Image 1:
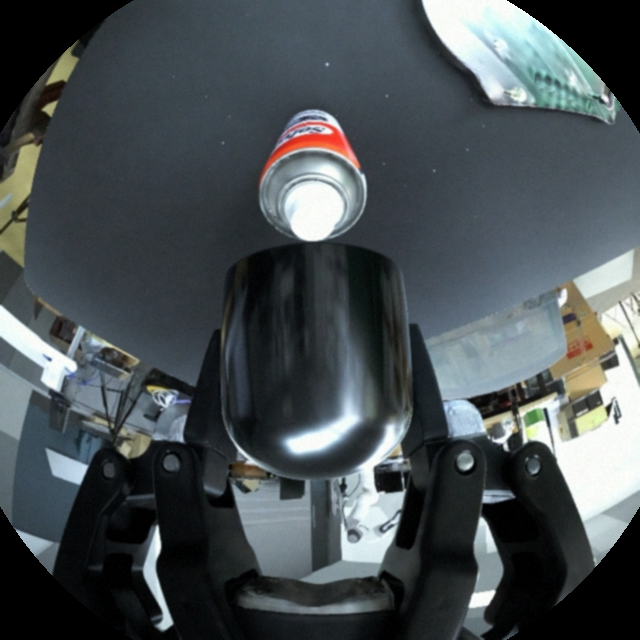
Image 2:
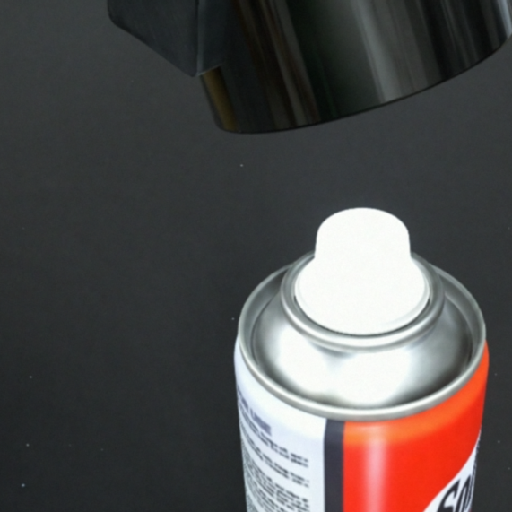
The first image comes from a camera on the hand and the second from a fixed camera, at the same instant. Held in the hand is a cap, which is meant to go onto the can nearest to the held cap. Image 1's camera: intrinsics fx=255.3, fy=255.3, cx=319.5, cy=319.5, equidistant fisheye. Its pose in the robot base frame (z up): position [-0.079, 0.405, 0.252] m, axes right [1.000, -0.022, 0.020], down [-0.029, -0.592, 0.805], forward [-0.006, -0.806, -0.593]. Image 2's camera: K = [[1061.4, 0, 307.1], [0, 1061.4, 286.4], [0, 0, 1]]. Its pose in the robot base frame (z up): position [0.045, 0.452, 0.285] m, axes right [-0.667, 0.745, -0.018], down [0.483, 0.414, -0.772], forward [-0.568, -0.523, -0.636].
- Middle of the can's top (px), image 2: [363, 232]
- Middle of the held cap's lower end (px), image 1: [313, 287]
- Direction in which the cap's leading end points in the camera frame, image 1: [-0.04, -0.97, 0.24]
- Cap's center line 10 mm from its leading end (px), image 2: [343, 14]
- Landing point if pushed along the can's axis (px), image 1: [313, 226]
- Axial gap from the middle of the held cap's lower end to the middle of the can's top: 33.7 mm

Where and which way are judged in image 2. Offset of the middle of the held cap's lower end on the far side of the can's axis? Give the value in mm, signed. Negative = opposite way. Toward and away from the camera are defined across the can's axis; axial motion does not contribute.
0.3
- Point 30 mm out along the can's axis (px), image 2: [365, 91]

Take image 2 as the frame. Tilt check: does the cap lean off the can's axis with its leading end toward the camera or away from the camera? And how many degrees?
Toward, 14°

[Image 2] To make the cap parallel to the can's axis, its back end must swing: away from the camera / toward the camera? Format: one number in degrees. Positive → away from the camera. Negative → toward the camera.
-14
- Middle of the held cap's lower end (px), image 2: [360, 71]
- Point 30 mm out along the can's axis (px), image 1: [312, 276]
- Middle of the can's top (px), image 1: [312, 224]

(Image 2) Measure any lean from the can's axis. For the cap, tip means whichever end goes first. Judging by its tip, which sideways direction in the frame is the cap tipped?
Right

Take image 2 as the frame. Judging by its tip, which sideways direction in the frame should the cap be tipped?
Left
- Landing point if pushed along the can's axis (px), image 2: [358, 231]
